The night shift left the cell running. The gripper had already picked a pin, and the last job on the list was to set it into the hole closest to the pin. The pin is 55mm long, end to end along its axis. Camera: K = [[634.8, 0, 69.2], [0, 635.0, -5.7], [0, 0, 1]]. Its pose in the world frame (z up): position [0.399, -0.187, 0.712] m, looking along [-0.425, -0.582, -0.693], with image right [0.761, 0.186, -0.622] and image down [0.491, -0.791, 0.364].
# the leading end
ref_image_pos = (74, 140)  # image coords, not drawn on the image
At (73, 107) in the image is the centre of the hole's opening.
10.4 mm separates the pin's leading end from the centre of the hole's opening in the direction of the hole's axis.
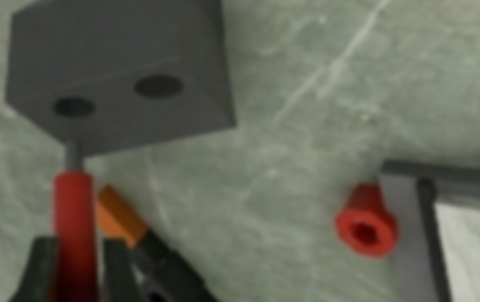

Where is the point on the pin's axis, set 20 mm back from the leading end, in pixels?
(74, 202)

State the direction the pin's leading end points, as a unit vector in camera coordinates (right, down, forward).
[-0.01, -0.76, 0.65]

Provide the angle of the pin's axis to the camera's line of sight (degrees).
63

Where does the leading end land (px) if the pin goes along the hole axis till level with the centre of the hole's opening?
(74, 109)

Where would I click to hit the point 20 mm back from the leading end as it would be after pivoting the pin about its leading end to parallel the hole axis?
(73, 204)

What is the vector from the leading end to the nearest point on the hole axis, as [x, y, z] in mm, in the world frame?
[-0.1, 1.4, 0.7]

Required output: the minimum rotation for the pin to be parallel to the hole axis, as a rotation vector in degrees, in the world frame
[3, 0, -3]

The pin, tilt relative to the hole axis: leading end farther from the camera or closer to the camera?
farther

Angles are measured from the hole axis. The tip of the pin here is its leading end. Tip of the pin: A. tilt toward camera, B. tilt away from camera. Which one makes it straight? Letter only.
A
